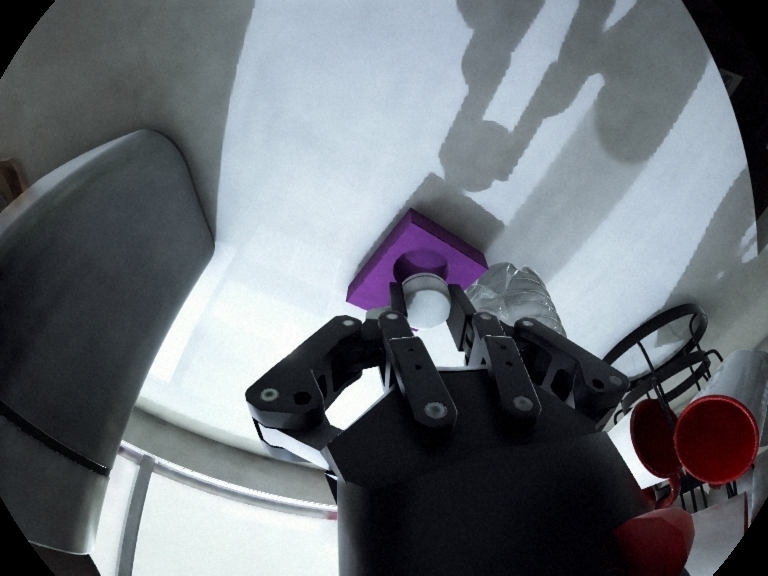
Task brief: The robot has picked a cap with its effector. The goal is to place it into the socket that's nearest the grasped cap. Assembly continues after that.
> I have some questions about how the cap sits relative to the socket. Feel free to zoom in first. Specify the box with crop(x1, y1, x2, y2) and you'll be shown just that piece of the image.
crop(380, 220, 490, 330)
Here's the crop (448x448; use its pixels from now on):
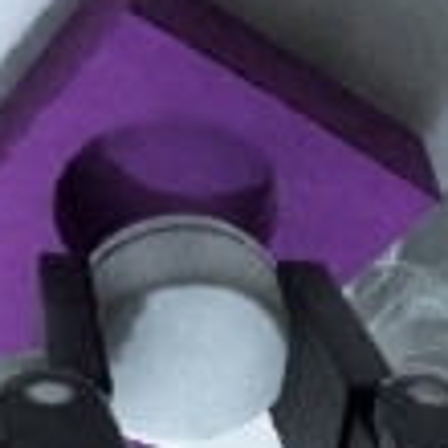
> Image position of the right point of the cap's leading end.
(280, 293)
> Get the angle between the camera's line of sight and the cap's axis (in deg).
35
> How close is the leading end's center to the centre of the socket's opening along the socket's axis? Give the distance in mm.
22 mm
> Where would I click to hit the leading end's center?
(175, 305)
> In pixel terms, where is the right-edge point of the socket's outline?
(283, 198)
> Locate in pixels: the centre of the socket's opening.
(168, 208)
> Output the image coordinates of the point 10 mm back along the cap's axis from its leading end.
(183, 346)
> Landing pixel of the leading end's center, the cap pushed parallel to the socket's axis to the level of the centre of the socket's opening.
(167, 205)
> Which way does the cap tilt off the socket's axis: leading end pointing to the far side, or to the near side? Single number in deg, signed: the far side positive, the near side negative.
11
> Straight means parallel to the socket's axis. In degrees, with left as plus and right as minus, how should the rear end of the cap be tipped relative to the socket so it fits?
+3°
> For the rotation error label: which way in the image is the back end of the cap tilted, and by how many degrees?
Right, 3°
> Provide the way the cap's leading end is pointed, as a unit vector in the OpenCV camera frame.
[0.00, -0.54, 0.84]
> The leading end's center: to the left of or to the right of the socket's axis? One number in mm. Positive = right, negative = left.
0
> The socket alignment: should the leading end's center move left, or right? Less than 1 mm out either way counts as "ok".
ok
